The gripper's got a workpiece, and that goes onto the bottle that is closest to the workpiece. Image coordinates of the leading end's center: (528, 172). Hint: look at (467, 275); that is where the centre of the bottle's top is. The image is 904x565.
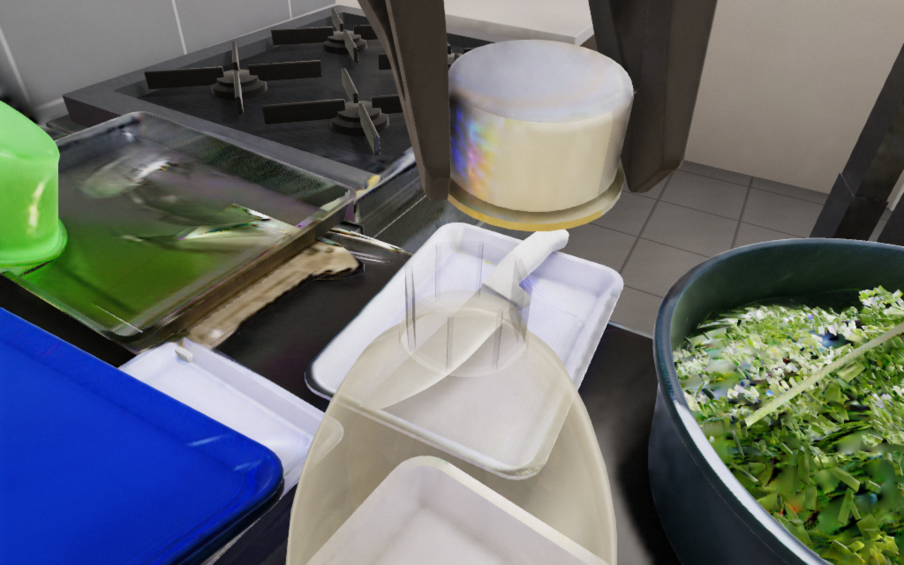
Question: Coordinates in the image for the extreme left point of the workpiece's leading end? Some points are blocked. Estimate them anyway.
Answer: (436, 166)

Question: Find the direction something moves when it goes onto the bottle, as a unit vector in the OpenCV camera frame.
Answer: [-0.03, 0.79, 0.61]

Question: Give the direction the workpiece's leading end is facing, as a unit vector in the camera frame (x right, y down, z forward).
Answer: [-0.01, 0.72, 0.70]

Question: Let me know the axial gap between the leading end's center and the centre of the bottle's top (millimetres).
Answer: 21

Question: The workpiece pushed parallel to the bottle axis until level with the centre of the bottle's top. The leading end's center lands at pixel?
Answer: (516, 269)

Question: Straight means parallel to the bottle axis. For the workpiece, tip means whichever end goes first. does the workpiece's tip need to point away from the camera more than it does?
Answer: no

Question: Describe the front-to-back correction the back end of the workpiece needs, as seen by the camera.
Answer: Leaning away from the camera

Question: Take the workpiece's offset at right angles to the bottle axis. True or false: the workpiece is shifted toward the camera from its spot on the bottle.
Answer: False

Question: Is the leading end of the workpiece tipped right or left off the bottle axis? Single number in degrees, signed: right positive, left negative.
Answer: 1
